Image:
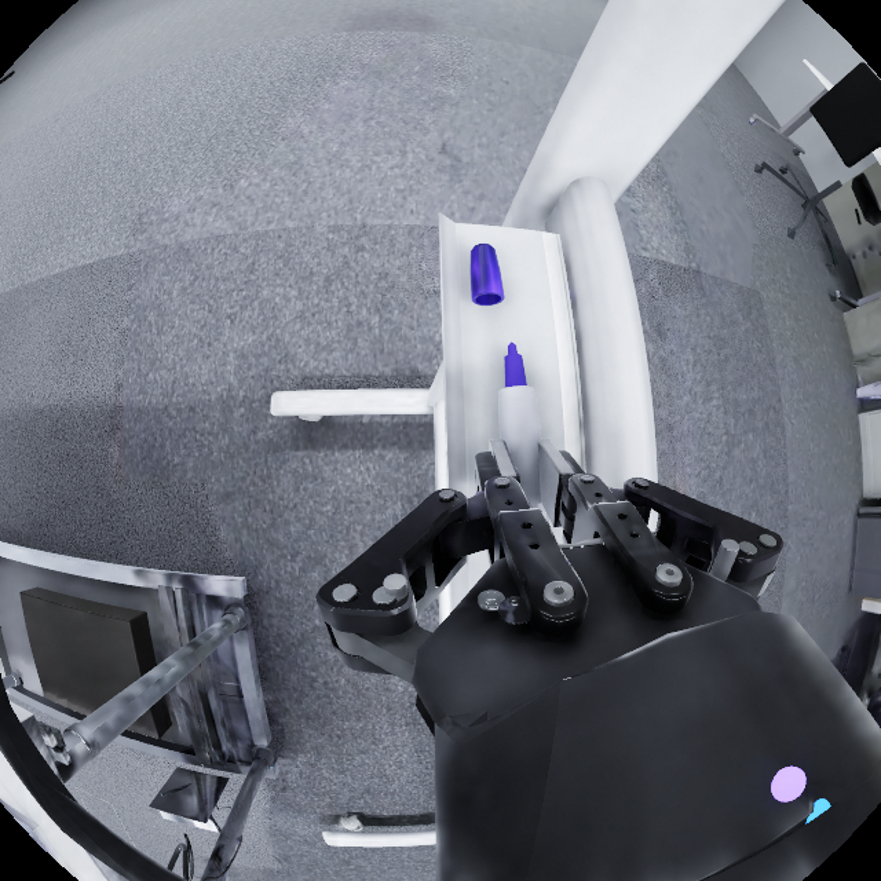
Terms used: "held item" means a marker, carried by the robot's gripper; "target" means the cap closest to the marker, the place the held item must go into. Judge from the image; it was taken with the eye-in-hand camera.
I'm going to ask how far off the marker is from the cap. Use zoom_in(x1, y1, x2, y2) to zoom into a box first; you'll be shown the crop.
zoom_in(420, 230, 580, 390)
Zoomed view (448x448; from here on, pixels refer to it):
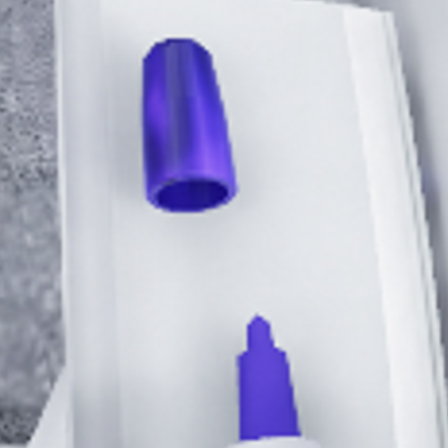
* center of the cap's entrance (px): x=192, y=195
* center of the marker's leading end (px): x=257, y=312
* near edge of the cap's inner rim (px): x=189, y=179
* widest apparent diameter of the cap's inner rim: 72 px
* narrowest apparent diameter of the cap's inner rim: 30 px
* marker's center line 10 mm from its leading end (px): x=263, y=372
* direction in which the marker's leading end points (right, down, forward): [-0.06, -0.99, 0.08]
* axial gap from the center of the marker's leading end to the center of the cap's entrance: 20.5 mm
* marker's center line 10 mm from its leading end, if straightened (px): x=263, y=372

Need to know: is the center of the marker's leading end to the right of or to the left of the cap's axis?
right

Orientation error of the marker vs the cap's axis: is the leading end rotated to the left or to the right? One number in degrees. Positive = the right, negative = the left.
0
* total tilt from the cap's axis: 1°
